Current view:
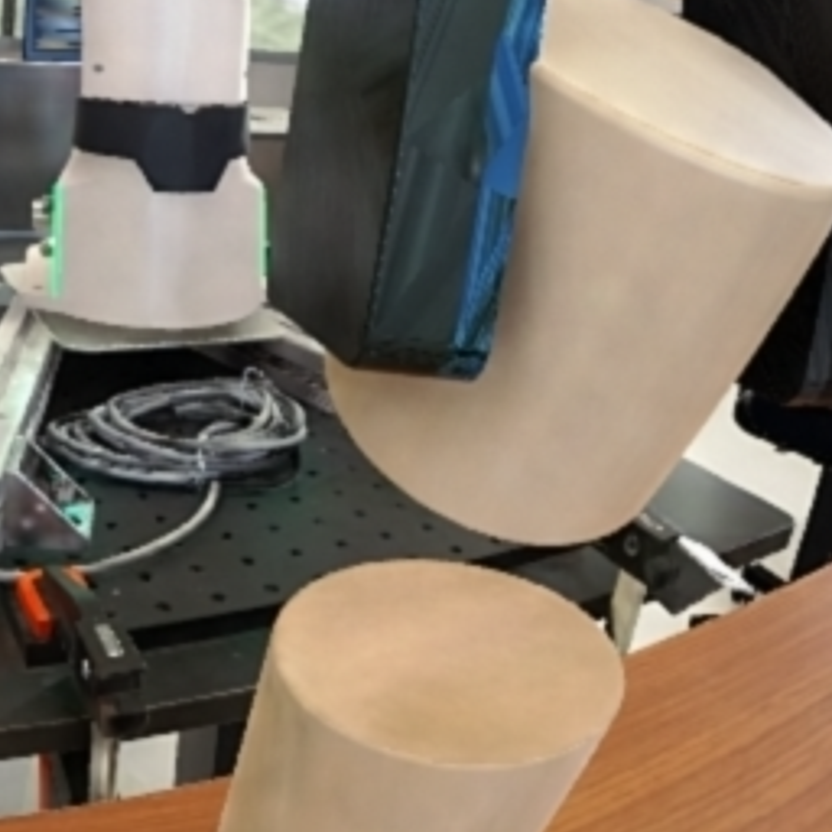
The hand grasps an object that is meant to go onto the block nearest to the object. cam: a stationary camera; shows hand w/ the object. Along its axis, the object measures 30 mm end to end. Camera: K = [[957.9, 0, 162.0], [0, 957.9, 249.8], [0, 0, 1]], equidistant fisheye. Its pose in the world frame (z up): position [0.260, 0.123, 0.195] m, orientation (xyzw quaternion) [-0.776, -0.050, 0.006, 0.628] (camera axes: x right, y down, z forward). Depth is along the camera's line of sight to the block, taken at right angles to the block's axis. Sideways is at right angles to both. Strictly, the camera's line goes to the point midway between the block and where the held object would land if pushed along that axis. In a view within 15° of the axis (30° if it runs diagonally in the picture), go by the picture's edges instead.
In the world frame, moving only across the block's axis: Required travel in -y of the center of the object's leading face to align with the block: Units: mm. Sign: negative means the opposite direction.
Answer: 0.7
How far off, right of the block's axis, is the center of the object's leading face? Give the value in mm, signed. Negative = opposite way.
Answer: -0.3
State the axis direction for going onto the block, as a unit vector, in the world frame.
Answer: [0.00, 0.00, -1.00]
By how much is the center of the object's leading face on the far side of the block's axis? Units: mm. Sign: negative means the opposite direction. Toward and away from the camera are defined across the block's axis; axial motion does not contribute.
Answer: 0.6
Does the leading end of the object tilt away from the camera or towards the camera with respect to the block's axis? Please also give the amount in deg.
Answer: 19° away
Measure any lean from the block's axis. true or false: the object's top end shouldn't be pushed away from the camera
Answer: false
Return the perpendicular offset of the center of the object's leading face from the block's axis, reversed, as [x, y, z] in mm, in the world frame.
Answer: [0.1, -0.7, 0.0]
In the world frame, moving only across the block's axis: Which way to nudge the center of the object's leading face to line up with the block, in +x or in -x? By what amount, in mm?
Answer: 0.1 mm +x
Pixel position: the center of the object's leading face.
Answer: (496, 403)
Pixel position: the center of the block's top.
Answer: (451, 645)
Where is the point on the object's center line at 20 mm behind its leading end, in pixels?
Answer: (607, 189)
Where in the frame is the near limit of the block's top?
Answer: (423, 759)
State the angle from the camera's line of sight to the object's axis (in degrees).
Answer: 53
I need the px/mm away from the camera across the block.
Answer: 6.3
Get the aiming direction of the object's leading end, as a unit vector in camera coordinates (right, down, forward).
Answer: [-0.19, 0.79, 0.58]
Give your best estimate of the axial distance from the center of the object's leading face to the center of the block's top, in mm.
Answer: 22.3
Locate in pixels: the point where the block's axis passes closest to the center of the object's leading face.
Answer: (499, 406)
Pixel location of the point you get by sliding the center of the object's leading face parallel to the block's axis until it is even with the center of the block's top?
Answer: (449, 640)
